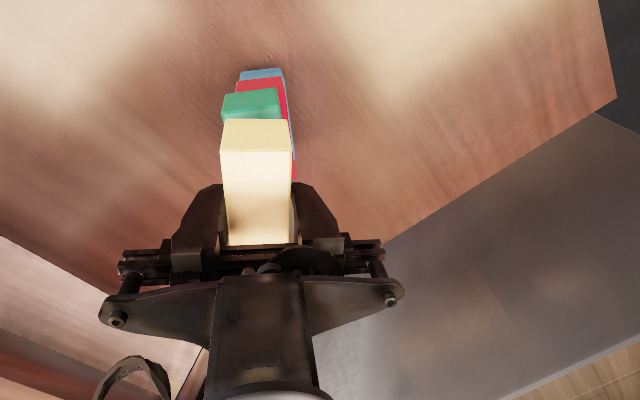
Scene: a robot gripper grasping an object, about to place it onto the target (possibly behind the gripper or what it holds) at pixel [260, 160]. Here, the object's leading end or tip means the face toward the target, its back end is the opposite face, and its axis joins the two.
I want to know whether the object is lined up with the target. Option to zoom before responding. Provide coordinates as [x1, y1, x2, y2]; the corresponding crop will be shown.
[180, 40, 380, 240]
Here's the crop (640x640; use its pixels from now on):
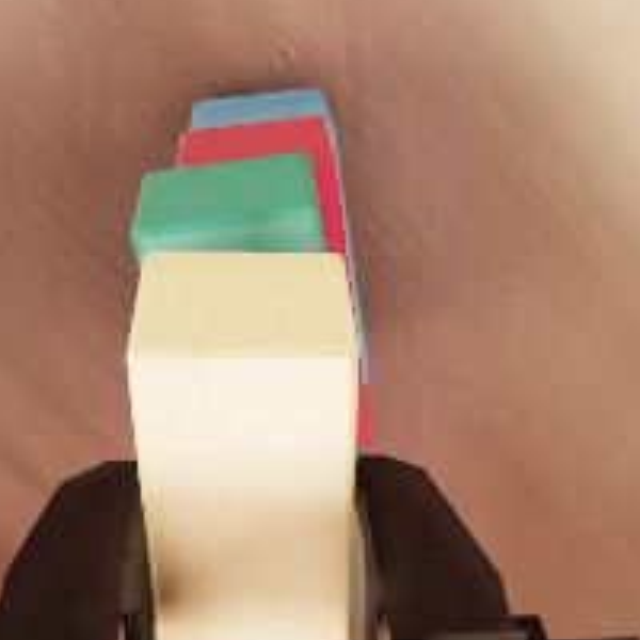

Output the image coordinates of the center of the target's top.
[259, 385]

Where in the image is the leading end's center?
[249, 427]

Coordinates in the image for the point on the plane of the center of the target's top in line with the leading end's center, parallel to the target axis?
[248, 382]

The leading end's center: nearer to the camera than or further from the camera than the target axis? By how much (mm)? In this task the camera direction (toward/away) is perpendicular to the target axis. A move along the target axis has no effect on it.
1 mm nearer

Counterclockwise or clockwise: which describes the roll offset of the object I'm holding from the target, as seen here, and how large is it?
Clockwise, 9°.

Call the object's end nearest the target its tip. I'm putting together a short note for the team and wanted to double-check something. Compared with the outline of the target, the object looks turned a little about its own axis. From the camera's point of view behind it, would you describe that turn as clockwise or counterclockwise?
Clockwise

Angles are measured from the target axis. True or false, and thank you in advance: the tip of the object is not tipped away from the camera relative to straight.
True

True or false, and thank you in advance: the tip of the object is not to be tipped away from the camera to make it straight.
False
